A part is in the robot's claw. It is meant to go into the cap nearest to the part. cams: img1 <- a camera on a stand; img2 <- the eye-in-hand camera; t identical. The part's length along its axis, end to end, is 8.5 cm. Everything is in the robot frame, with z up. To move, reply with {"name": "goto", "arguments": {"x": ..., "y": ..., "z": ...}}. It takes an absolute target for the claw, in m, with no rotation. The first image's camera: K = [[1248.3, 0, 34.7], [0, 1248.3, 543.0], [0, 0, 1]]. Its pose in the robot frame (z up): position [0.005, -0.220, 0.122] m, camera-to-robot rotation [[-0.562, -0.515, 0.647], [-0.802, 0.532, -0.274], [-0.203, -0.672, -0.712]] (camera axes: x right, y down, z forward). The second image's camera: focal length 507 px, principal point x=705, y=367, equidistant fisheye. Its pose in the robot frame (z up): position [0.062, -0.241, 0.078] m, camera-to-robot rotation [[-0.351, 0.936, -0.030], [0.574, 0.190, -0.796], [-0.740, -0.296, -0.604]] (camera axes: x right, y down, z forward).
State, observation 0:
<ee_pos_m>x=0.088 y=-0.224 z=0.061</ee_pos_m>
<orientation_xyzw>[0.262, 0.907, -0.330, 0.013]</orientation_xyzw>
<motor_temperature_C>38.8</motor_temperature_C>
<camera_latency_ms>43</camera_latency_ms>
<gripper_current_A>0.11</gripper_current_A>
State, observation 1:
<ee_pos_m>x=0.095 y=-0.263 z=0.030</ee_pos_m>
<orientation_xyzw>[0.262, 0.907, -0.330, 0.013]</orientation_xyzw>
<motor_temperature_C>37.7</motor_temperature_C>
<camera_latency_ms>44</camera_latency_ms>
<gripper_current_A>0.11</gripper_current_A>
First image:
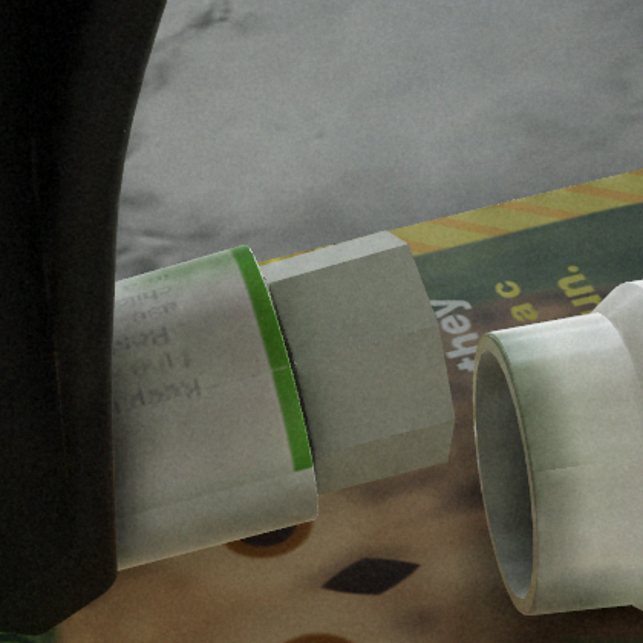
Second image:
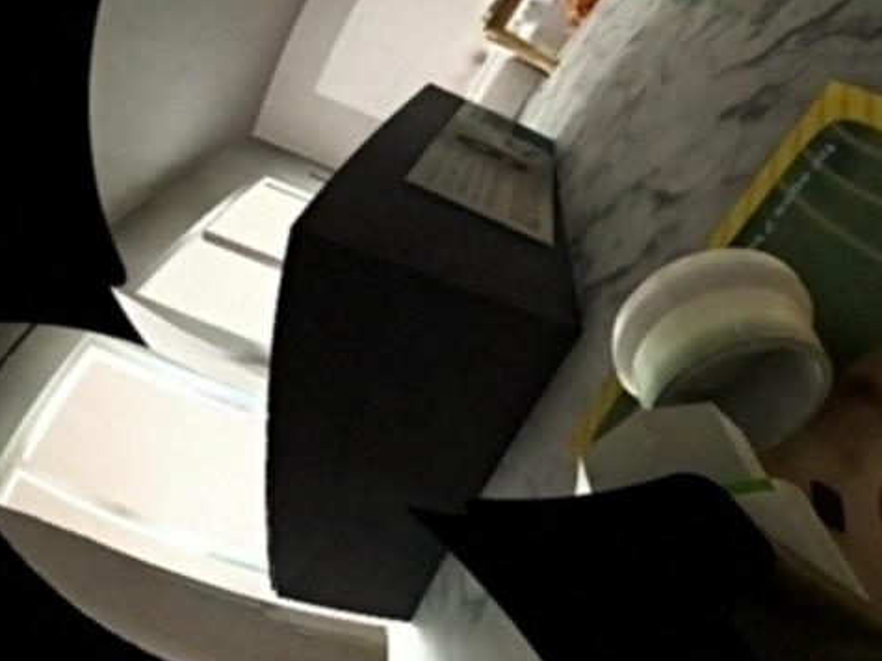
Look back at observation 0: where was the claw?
x=0.088 y=-0.224 z=0.061
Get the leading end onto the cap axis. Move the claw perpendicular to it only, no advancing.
{"name": "goto", "arguments": {"x": 0.088, "y": -0.258, "z": 0.018}}
